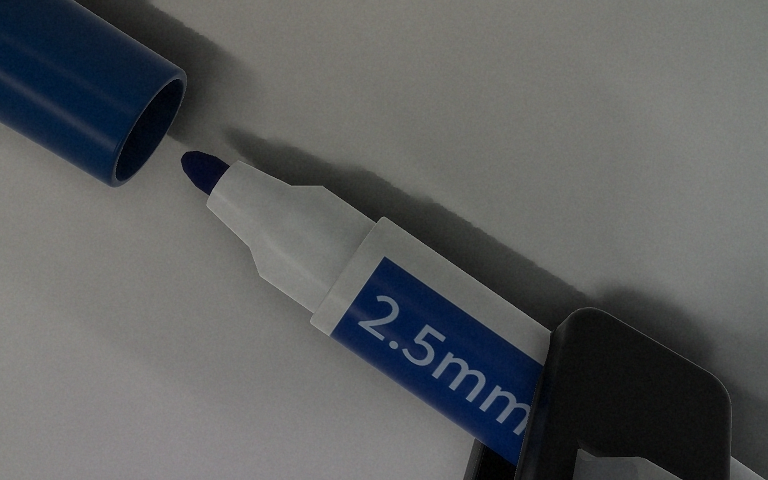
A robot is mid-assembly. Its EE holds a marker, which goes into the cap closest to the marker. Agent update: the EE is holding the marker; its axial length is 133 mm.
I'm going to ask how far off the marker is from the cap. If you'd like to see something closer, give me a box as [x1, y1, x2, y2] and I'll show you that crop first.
[0, 0, 380, 380]
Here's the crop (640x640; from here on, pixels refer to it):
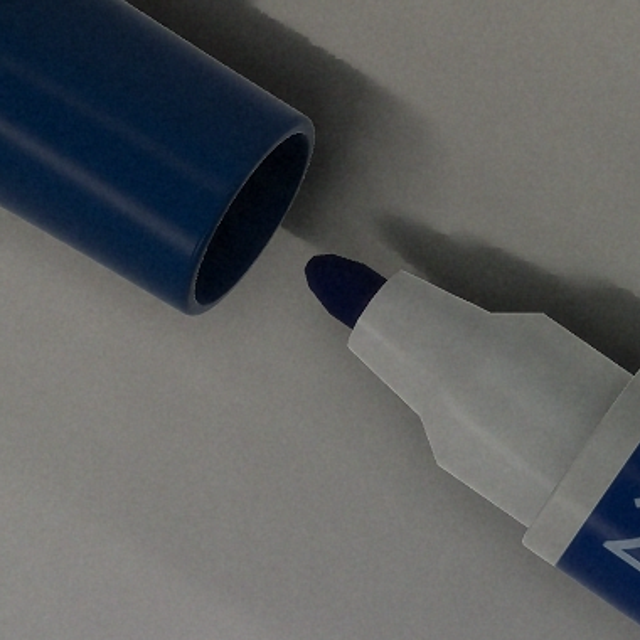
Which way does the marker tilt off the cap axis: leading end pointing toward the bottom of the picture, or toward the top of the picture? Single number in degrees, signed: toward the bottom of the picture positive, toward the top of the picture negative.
-3.4
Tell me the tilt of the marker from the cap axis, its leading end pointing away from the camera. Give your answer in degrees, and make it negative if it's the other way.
2.4
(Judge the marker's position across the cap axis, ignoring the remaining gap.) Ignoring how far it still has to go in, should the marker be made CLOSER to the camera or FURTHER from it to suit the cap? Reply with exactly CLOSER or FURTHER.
CLOSER
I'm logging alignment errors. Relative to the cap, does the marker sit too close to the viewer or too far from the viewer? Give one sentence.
It sits too far from the viewer.
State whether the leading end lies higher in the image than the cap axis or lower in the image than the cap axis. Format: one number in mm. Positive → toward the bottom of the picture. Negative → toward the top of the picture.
0.5
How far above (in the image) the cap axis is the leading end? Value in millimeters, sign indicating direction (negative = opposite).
-0.5
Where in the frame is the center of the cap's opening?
(253, 219)
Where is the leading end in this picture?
(307, 261)
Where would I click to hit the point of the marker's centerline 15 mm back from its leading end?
(479, 380)
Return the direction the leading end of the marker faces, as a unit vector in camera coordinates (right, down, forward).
[-0.82, -0.57, 0.02]
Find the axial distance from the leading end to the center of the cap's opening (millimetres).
4.2
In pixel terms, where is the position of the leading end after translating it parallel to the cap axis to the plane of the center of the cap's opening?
(257, 231)
